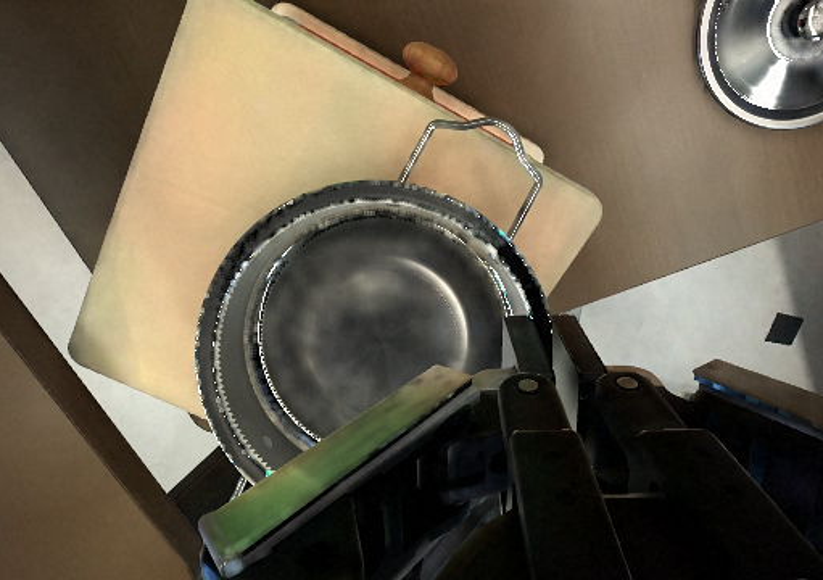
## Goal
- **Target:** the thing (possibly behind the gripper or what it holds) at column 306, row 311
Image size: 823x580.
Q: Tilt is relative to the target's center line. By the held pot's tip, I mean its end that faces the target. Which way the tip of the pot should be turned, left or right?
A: It should be turned to the left.
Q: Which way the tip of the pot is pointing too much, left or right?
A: It points too much to the right.
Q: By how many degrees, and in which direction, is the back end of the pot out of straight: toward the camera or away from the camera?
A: 16°, toward the camera
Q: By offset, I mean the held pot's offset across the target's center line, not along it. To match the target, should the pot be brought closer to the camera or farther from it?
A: Farther
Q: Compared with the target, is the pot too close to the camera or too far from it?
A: Too close
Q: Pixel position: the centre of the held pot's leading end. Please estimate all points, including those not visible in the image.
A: [382, 340]
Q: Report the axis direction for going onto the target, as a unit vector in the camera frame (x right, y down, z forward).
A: [0.03, -0.40, 0.92]
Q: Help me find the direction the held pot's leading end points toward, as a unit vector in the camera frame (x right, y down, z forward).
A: [0.02, -0.13, 0.99]
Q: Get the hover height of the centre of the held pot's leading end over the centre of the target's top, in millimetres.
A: 25 mm
